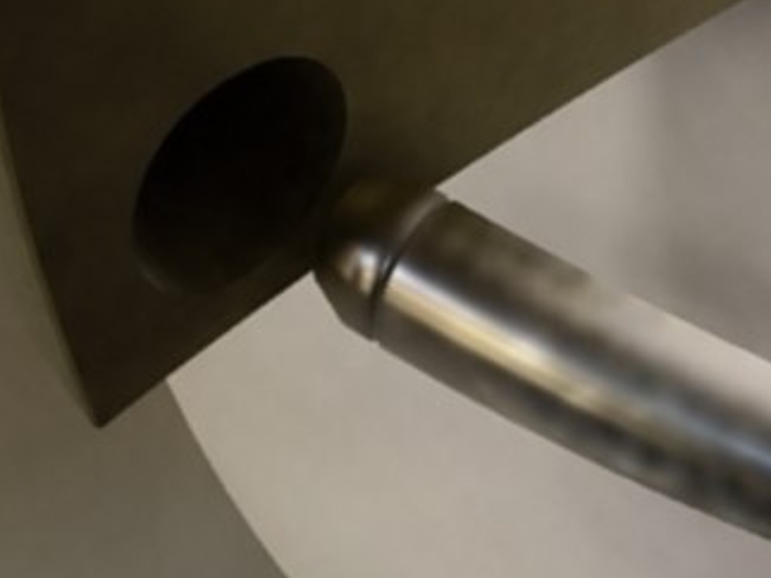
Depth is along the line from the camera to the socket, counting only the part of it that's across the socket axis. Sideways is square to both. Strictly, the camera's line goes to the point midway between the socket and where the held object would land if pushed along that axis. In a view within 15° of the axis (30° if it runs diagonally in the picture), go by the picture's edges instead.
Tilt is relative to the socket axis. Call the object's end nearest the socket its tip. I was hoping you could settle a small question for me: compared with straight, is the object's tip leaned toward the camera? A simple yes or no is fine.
Yes

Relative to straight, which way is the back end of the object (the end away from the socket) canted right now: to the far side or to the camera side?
Far side

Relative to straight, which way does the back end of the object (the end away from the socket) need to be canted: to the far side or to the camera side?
Camera side

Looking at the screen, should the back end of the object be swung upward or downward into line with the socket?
downward

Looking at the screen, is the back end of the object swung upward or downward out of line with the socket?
upward

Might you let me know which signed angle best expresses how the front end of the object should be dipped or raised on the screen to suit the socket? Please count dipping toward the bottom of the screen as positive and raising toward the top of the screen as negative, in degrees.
-7.6°

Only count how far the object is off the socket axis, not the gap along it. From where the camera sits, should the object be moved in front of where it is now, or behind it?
in front

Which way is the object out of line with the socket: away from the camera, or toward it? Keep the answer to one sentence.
It is out of line away from the camera.
